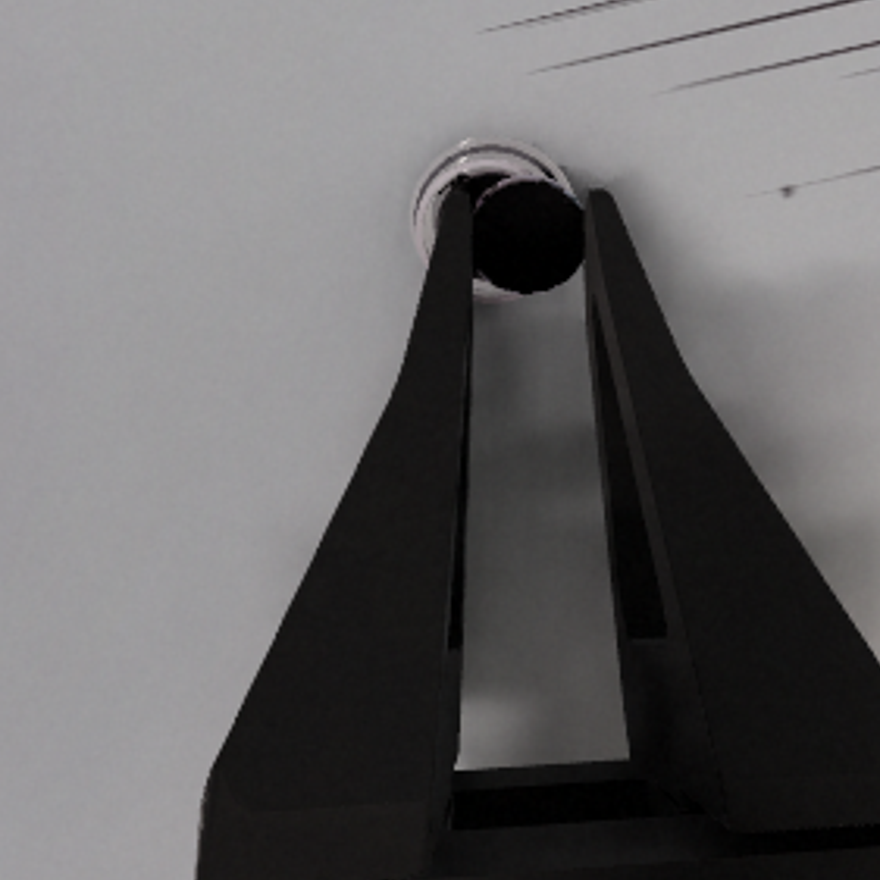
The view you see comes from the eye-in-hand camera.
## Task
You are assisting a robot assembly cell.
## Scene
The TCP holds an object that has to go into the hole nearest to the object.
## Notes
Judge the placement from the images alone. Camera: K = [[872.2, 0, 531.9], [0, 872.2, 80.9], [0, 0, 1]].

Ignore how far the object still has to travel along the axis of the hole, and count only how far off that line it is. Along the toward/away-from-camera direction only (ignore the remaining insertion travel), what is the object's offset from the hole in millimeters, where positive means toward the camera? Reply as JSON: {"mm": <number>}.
{"mm": 2.6}
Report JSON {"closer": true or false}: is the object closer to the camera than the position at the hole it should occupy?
{"closer": true}
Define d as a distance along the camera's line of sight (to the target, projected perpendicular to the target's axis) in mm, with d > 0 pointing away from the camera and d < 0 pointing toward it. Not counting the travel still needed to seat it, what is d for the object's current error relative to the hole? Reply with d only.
-2.6
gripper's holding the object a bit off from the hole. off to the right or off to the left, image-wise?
to the right
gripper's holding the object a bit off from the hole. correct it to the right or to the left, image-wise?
to the left
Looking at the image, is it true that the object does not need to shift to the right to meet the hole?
Yes
